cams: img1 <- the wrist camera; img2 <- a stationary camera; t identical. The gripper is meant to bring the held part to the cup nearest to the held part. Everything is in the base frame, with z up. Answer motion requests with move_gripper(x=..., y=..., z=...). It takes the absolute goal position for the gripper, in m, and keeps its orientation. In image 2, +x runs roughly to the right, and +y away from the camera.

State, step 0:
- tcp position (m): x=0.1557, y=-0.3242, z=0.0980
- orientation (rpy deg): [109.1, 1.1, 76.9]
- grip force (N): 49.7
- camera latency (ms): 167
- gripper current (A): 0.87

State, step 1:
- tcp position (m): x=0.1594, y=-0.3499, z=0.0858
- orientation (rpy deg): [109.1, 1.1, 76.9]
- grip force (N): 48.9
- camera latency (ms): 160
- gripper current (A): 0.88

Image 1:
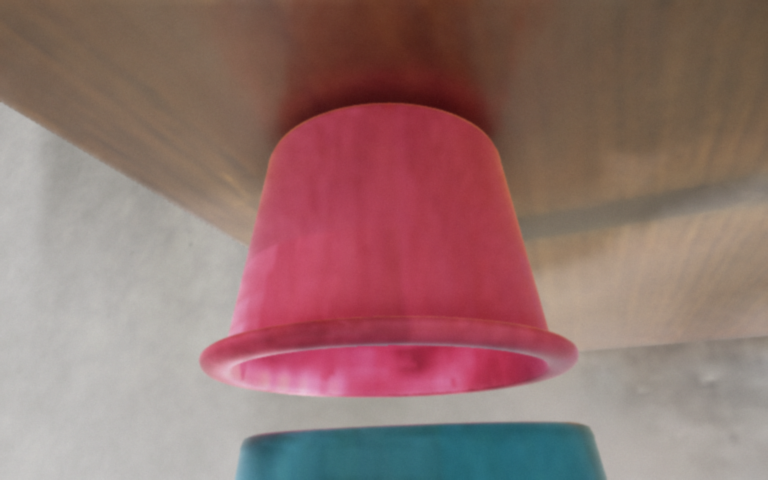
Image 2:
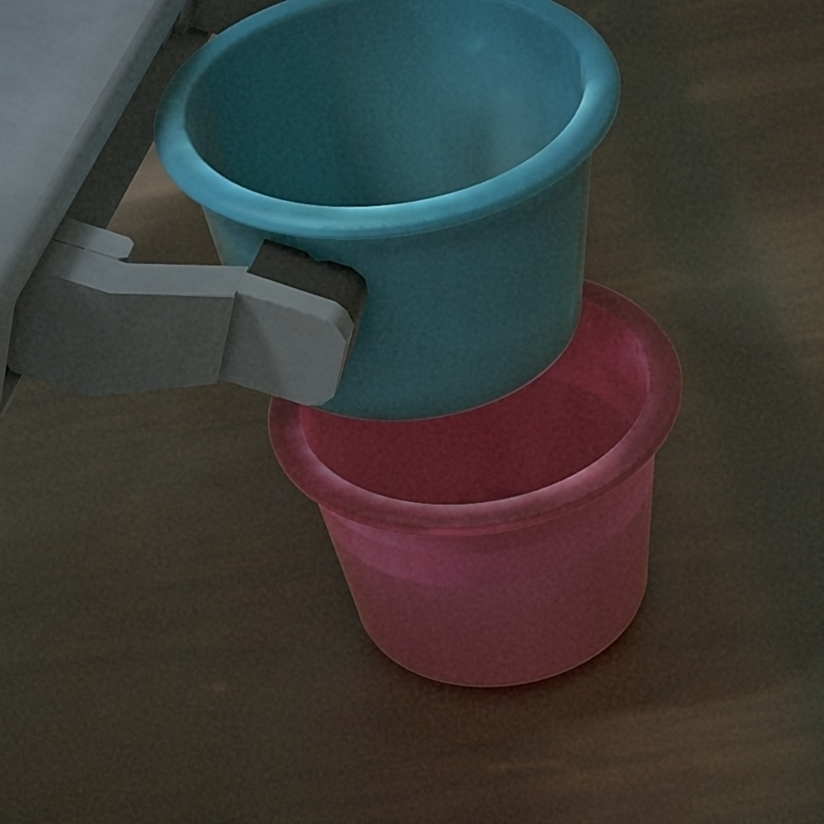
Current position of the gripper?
x=0.1594, y=-0.3499, z=0.0858

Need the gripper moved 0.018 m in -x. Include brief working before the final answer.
Now at x=0.1594, y=-0.3499, z=0.0858
Move by x=-0.0180, y=0.0000, z=0.0000
x: 0.1594 - 0.0180 = 0.1414
y: -0.3499 + 0.0000 = -0.3499
z: 0.0858 + 0.0000 = 0.0858
Final answer: move_gripper(x=0.1414, y=-0.3499, z=0.0858)

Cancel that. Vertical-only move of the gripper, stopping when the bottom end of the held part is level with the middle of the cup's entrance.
move_gripper(x=0.1594, y=-0.3499, z=0.0755)

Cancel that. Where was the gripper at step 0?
x=0.1557, y=-0.3242, z=0.0980
